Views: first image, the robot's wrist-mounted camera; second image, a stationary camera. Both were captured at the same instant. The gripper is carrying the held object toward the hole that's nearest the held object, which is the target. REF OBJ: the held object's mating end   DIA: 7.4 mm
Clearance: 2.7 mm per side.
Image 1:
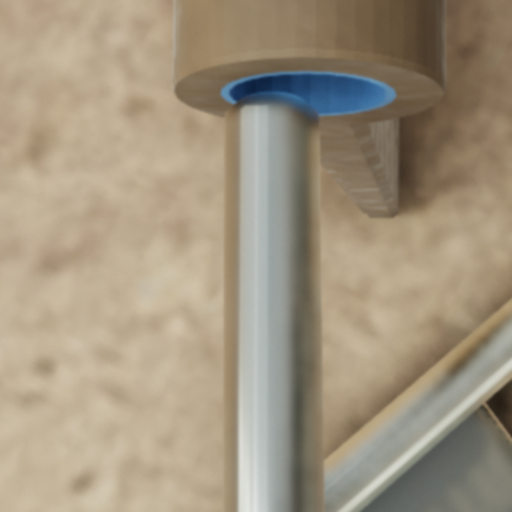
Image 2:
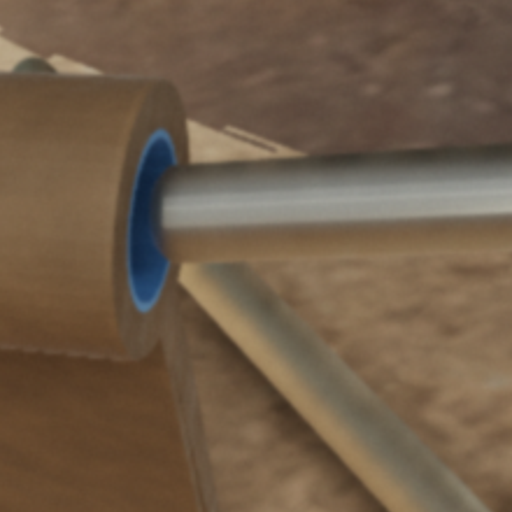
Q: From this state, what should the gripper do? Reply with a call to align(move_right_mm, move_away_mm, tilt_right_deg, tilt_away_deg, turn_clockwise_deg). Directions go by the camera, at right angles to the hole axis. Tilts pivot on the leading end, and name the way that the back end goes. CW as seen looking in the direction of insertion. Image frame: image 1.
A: align(2.9, 3.2, -1, 8, 0)
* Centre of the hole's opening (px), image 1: (308, 95)
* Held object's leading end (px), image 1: (271, 104)
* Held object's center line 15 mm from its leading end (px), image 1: (272, 291)
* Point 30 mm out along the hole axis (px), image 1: (305, 469)
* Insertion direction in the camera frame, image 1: [0.01, -0.99, 0.11]
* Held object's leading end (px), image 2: (160, 215)
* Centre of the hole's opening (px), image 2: (153, 221)
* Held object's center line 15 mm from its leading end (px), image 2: (363, 204)
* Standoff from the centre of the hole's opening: 2 mm
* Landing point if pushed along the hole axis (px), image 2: (139, 213)
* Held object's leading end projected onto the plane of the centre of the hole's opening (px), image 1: (272, 84)
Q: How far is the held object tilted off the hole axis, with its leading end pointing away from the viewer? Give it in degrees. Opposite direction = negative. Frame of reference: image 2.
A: 4
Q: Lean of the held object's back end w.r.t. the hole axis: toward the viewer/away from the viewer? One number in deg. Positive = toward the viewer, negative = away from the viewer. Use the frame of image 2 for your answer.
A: 4
